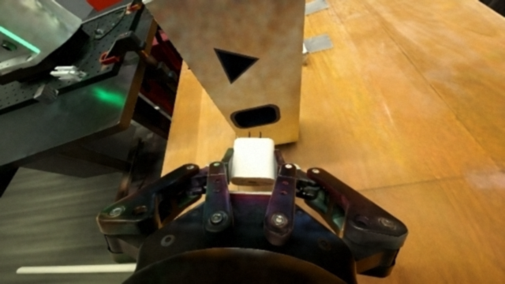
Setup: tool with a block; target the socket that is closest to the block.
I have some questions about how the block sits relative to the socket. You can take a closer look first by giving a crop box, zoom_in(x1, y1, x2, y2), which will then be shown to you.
zoom_in(200, 90, 320, 210)
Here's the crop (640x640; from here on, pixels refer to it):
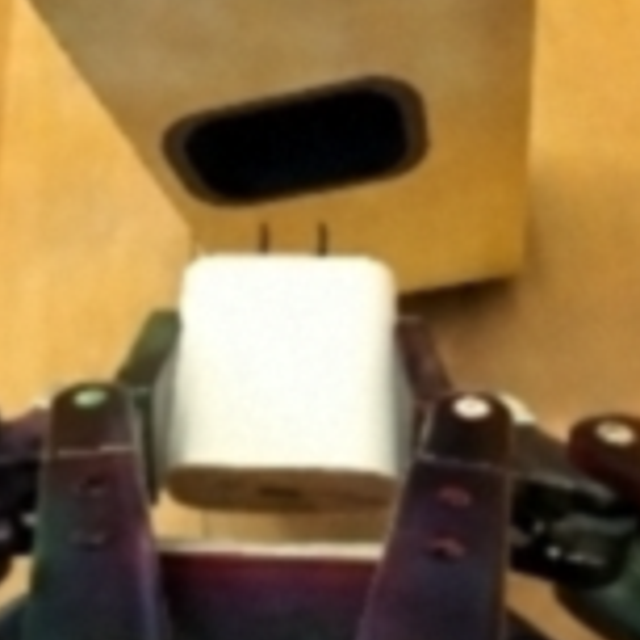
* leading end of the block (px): (293, 228)
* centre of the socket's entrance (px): (297, 149)
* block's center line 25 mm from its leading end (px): (288, 330)
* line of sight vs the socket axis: 55°
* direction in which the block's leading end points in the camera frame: [0.05, -0.85, 0.53]
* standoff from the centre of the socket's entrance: 16 mm
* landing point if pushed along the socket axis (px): (288, 166)
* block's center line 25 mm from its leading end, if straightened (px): (303, 336)
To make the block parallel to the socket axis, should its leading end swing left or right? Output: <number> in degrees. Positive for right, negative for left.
-7
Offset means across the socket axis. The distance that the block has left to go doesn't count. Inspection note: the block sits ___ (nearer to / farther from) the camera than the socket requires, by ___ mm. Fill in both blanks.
Farther from, 6 mm
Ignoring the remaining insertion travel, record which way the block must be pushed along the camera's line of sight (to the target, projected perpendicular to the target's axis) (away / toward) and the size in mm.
Toward, 6 mm
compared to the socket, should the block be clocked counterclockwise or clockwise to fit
counterclockwise
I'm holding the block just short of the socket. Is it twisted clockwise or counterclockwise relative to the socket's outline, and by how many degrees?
Clockwise, 10 degrees.
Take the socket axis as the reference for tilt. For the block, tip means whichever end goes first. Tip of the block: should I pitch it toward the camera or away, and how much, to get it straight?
Toward, 6°
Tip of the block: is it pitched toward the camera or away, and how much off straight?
Away, 6°
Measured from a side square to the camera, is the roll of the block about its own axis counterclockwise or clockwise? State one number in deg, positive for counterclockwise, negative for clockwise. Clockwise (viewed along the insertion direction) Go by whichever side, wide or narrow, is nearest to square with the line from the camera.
5
